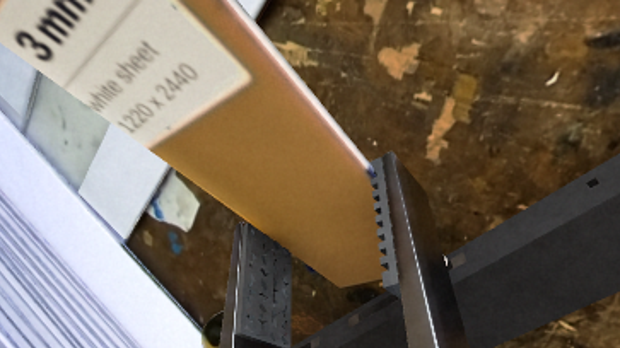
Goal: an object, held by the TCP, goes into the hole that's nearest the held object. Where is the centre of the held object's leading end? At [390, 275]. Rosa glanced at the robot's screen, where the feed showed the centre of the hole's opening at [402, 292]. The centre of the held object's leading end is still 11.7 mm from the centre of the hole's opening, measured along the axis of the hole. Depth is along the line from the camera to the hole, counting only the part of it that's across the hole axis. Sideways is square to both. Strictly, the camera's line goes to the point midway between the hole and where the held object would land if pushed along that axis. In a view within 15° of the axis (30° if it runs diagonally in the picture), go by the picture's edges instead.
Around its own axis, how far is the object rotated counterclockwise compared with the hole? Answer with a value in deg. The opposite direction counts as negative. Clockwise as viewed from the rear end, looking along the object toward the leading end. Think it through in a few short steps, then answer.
Across its leading end, its midline runs from [341, 285] to [447, 263]
Matched to the hole, that would run from [341, 298] to [445, 249]
So it's rolled about 14° clockwise
=> -14

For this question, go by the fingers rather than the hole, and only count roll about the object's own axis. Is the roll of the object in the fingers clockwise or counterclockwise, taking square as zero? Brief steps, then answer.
Across its leading end, its midline runs from [341, 285] to [447, 263]
Square in the fingers, that would run from [341, 290] to [447, 257]
So it's rolled about 6° clockwise
=> Clockwise

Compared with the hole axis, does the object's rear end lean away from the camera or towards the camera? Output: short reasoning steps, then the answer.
If it were straight, the object would be seen about 51° from end-on
It's seen about 39° from end-on
Its rear end leans 51 - 39 = 12° towards the camera, so its leading end points away from the camera
=> Towards

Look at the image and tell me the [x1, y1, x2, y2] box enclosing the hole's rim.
[358, 260, 453, 321]

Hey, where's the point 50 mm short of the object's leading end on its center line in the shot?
[315, 206]

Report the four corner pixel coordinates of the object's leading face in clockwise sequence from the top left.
[341, 282], [447, 259], [448, 266], [341, 289]

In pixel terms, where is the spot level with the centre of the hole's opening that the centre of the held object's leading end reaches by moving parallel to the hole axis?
[408, 289]

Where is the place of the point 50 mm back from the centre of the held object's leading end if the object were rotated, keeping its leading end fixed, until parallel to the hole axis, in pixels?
[296, 202]

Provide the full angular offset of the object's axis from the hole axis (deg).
13°
